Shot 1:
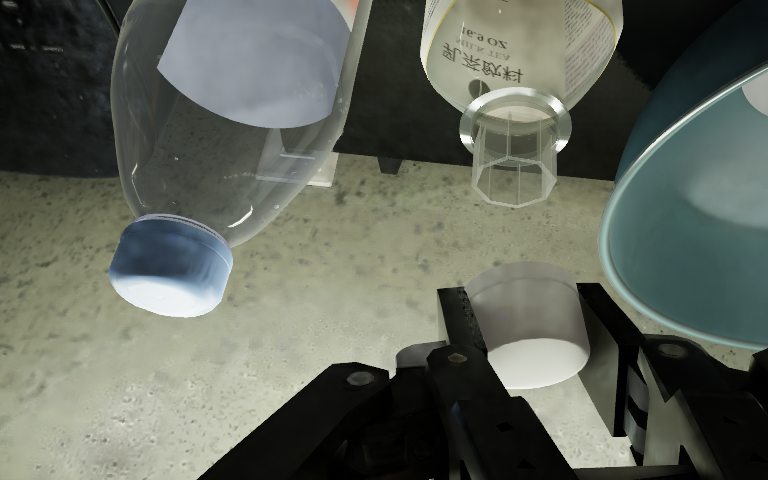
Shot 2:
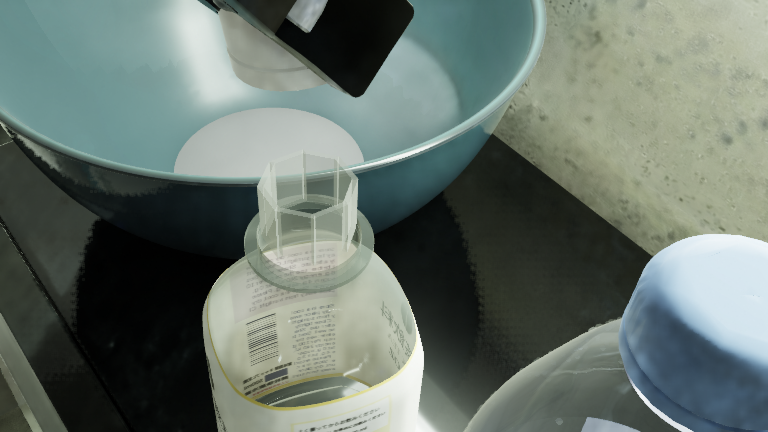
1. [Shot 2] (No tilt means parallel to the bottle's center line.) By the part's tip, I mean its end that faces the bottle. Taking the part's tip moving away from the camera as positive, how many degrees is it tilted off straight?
-4°
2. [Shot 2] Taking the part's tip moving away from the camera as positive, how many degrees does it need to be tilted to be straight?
4°
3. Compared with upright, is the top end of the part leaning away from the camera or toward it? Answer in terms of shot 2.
away
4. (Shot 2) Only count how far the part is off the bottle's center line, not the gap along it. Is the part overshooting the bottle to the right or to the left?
left
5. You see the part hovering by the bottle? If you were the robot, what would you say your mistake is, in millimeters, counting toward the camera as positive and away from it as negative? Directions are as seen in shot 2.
-1.8 mm
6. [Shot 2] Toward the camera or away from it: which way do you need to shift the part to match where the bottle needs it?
Toward
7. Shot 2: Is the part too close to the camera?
No.
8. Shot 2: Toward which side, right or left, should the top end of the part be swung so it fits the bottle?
right
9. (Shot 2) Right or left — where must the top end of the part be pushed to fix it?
It must be pushed to the right.
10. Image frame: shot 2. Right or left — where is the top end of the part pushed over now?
It is pushed over to the left.
